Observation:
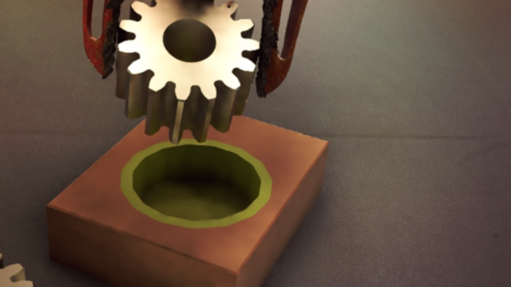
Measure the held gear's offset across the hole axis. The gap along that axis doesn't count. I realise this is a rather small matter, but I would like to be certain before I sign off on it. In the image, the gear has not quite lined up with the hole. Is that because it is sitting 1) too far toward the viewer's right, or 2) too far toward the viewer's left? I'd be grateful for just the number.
2

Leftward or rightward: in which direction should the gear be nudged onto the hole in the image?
Rightward

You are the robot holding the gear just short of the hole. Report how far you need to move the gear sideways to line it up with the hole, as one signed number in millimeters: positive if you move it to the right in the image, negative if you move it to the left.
+6.5 mm

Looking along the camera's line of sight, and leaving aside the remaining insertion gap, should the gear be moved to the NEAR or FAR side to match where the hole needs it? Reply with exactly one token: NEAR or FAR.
FAR

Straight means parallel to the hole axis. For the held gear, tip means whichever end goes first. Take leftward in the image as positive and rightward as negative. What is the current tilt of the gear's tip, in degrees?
4.1°

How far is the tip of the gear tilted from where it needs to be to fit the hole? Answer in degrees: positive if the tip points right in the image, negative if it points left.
-4.1°

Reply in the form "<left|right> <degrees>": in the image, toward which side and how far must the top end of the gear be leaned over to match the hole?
left 4.1

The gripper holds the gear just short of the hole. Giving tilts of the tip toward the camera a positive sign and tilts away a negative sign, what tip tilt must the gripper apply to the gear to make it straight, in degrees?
+27.3°
